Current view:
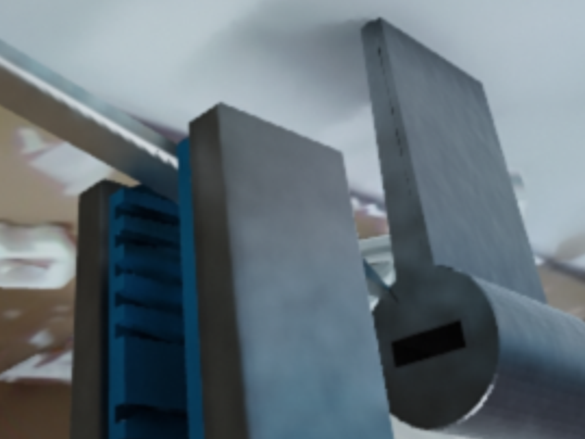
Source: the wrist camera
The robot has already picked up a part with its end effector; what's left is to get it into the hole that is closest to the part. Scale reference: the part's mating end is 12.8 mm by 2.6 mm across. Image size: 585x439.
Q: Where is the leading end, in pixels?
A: (400,304)
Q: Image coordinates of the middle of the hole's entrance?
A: (427,344)
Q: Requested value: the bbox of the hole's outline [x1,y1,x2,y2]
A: [391, 320, 466, 368]
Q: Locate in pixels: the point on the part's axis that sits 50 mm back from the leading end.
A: (153,163)
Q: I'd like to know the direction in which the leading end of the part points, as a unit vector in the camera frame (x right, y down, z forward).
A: [0.75, 0.47, 0.47]
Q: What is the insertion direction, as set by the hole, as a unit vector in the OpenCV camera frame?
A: [0.73, 0.32, 0.60]
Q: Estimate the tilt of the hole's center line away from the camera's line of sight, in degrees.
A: 35.5 degrees
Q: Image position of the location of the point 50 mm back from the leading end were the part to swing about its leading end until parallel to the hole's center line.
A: (155,224)
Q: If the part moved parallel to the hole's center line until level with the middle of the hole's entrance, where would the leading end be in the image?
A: (462,325)
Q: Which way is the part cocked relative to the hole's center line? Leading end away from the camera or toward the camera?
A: toward
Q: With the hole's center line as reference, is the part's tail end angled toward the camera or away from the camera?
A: away
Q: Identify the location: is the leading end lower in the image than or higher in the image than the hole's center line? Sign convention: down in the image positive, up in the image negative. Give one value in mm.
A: -5.0
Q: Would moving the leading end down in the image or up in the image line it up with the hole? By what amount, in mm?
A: down, 5.0 mm
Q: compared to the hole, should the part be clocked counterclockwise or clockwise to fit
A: counterclockwise
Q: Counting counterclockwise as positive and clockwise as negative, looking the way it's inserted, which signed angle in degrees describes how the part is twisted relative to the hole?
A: -18.9°
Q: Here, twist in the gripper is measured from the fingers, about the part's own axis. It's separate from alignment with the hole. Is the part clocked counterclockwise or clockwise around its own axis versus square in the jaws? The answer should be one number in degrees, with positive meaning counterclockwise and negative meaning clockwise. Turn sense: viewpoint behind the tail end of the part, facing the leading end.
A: -18.0
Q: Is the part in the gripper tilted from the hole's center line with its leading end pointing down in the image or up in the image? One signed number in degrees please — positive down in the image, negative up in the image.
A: 8.7
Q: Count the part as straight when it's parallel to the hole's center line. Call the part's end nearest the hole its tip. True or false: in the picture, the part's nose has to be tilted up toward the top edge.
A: True
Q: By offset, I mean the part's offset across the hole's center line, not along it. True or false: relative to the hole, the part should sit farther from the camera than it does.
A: True
